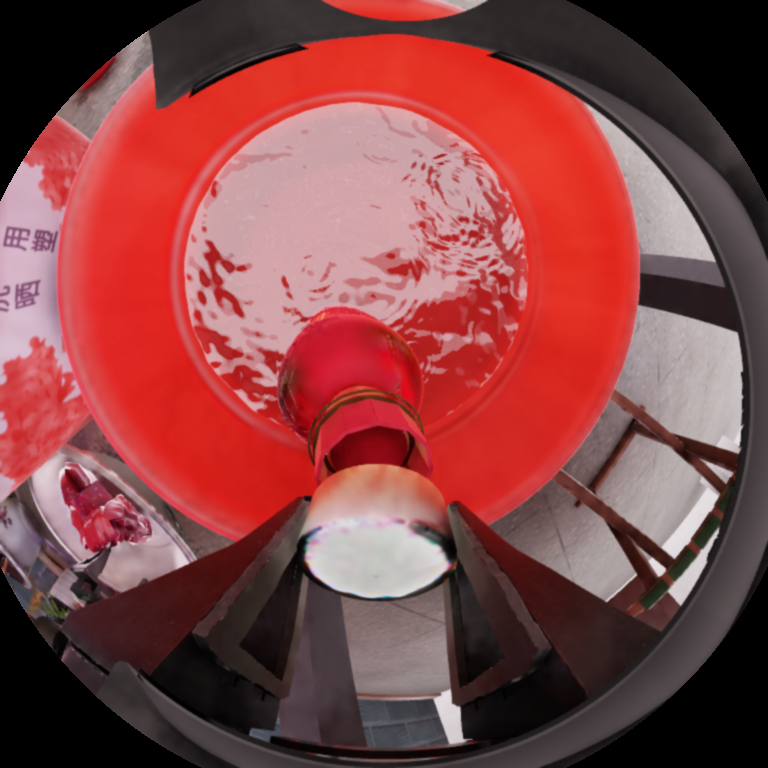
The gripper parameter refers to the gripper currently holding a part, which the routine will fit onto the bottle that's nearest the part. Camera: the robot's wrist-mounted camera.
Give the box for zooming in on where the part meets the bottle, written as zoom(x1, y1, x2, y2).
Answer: zoom(220, 370, 510, 660)
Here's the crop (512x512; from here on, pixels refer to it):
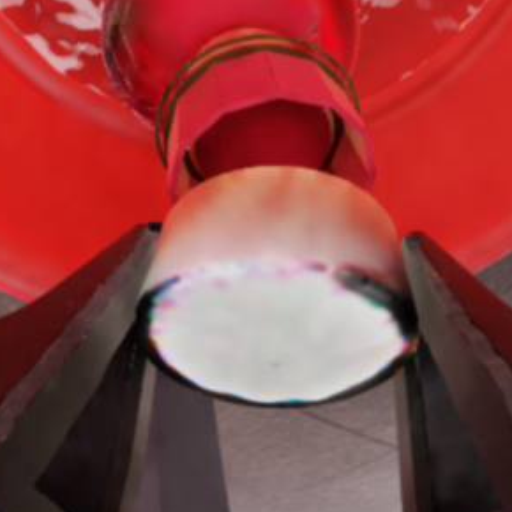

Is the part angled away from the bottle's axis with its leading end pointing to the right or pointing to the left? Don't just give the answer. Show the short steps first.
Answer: Leading end at (279, 255)
20 mm back along its center line: (275, 340)
If it were straight, that would be at (301, 337)
The difference has a component of 26.1 px to the left
At about 6.1 px/mm, that's 26.1 / 6.1 = 4.3 mm
Its tail end leans asin(4.3 / 20) = 12° that way, so its leading end points to the right
=> Right

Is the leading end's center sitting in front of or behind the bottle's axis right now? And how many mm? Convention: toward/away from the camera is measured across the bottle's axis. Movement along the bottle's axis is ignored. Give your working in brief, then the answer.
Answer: Leading end at (279, 255), bottle at (276, 185)
Gap along the axis ≈ 6.6 mm
Pushed straight on, it lands at (273, 233)
Its miss has a component of 45.1 px away from the viewer
Scale that way ≈ 3.76 px/mm
Offset = 45.1 / 3.76 = 12.0 mm
=> Behind, 12.0 mm

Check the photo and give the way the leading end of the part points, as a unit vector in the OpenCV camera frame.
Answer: [0.02, -0.37, 0.93]

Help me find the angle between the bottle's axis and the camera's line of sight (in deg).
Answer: 39 degrees

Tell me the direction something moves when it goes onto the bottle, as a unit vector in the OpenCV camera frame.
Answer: [-0.20, -0.34, 0.92]

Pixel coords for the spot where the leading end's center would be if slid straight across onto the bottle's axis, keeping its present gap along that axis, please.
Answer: (282, 207)
